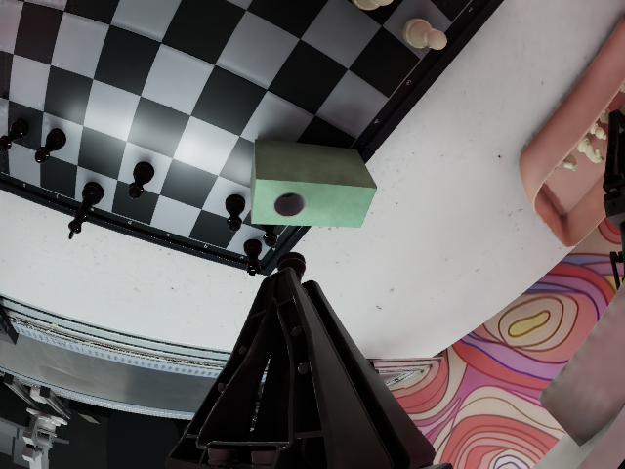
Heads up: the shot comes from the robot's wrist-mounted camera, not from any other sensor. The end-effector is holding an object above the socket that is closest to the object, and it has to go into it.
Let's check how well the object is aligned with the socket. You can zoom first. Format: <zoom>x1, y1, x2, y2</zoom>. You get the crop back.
<zoom>200, 180, 340, 320</zoom>
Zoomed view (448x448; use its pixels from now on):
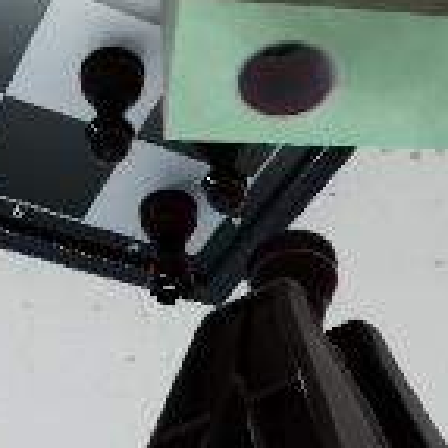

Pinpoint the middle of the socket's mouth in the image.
(285, 81)

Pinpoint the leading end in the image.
(289, 259)

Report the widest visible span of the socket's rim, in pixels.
95 px

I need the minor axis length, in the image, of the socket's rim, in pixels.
71 px

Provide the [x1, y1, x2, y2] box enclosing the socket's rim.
[238, 43, 332, 116]

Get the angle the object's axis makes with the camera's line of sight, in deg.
49.7°

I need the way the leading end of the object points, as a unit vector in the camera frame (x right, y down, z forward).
[-0.19, -0.69, 0.70]

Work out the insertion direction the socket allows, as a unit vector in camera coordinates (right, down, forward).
[-0.16, -0.71, 0.68]

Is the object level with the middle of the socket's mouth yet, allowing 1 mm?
no

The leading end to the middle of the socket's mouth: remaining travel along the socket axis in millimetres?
24 mm

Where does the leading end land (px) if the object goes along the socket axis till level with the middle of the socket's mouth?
(270, 133)

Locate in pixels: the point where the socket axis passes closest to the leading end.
(307, 206)

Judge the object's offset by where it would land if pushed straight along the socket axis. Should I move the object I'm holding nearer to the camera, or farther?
I should move it nearer.

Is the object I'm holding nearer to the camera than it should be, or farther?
It's farther than it should be.

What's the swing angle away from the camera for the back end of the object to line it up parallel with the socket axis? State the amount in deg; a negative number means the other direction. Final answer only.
1.4

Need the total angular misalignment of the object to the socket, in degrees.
1.9°

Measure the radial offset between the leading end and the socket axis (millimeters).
10 mm
